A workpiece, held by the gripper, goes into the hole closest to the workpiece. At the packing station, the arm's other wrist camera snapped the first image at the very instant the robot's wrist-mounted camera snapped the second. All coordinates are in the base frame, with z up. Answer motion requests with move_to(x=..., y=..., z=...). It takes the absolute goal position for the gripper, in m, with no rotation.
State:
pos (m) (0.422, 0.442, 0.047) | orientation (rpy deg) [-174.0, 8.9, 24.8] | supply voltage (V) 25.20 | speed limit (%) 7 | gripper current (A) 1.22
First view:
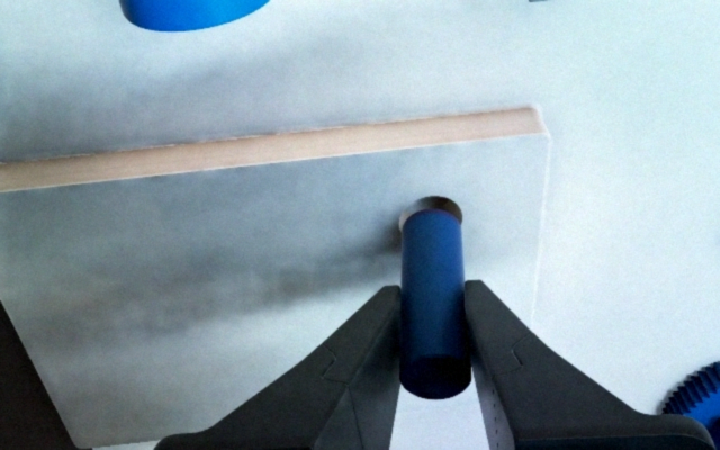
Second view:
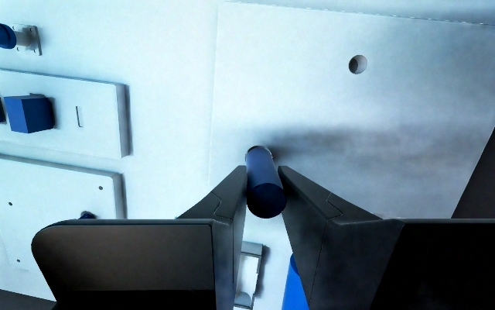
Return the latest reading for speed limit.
7%
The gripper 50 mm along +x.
move_to(x=0.472, y=0.442, z=0.047)
